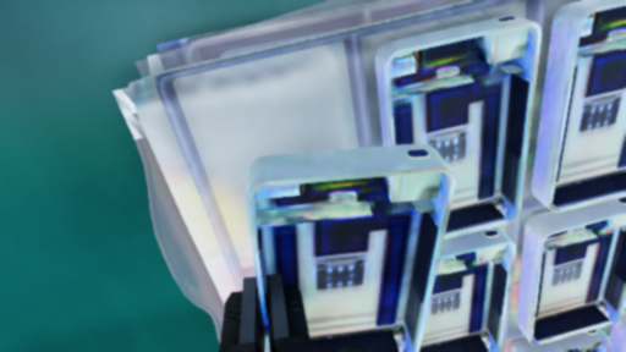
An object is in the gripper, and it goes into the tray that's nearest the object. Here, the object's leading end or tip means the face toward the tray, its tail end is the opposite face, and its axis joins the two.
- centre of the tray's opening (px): (287, 175)
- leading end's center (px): (339, 257)
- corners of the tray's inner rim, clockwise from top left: (162, 78), (351, 36), (377, 245), (239, 278)
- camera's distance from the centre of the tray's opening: 20.0 cm
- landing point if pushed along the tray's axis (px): (321, 196)
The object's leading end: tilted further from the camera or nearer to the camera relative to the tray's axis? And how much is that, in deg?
2.4° nearer
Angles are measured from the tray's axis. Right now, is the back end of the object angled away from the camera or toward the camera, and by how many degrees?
Away from the camera, 2.4 degrees
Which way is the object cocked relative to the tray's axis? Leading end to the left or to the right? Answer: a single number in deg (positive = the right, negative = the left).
1.4
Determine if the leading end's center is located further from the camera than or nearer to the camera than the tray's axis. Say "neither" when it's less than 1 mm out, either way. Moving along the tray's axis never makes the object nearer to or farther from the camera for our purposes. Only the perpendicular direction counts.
further
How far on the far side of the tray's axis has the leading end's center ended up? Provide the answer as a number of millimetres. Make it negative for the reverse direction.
17.1
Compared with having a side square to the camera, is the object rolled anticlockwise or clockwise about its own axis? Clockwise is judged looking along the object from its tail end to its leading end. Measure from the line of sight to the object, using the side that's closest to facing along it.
clockwise
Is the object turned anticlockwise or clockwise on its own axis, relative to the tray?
clockwise
